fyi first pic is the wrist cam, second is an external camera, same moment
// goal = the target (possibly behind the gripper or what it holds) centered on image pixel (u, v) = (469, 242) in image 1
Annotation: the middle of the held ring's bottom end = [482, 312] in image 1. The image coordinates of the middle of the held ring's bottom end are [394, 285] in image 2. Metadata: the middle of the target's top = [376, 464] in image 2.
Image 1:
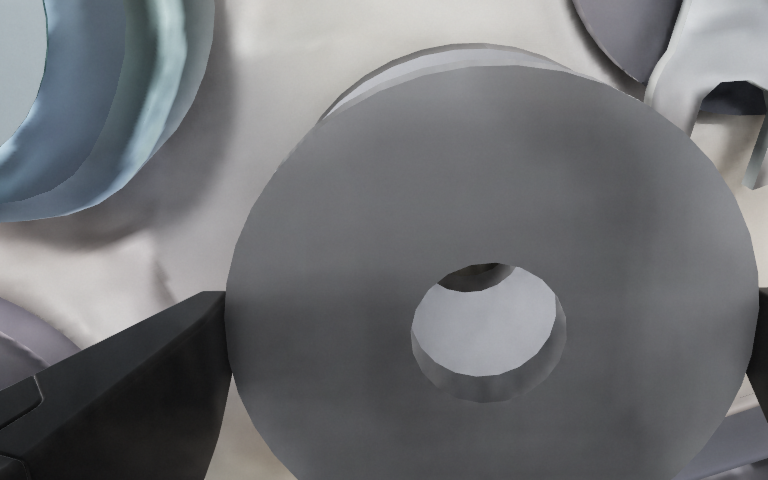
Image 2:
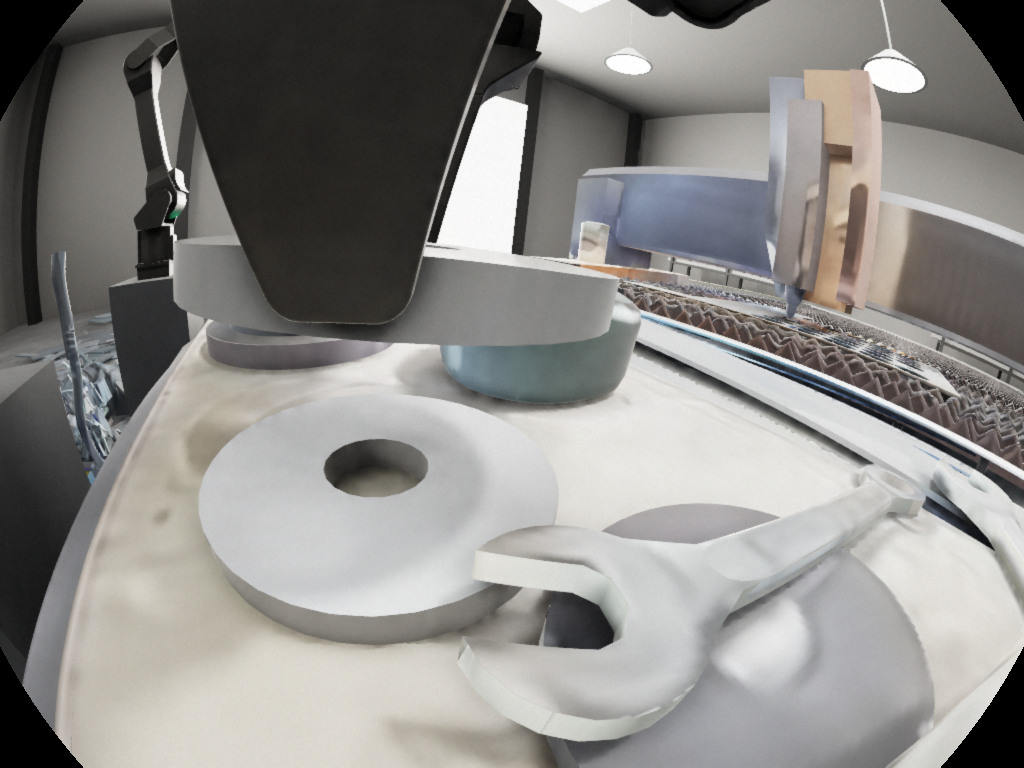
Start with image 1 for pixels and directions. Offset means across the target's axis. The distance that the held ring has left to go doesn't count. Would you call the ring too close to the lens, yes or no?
Yes
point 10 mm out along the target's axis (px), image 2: [373, 421]
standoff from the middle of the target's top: 35.6 mm
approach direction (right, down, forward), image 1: [0.01, -0.38, 0.92]
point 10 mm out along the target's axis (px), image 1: [474, 263]
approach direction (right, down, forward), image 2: [-0.11, 0.93, 0.35]
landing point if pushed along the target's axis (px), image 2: [393, 462]
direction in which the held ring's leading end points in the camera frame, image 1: [0.02, -0.34, 0.94]
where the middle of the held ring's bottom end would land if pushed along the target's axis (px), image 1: [462, 225]
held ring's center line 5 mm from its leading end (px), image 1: [486, 327]
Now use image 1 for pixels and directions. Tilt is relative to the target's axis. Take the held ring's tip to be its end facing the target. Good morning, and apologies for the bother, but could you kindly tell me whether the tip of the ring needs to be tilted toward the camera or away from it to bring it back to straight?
Toward
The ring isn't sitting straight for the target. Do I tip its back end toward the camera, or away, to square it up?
Away
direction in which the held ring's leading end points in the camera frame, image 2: [-0.16, 0.93, 0.33]
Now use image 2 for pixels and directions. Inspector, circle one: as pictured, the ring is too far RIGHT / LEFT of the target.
Right
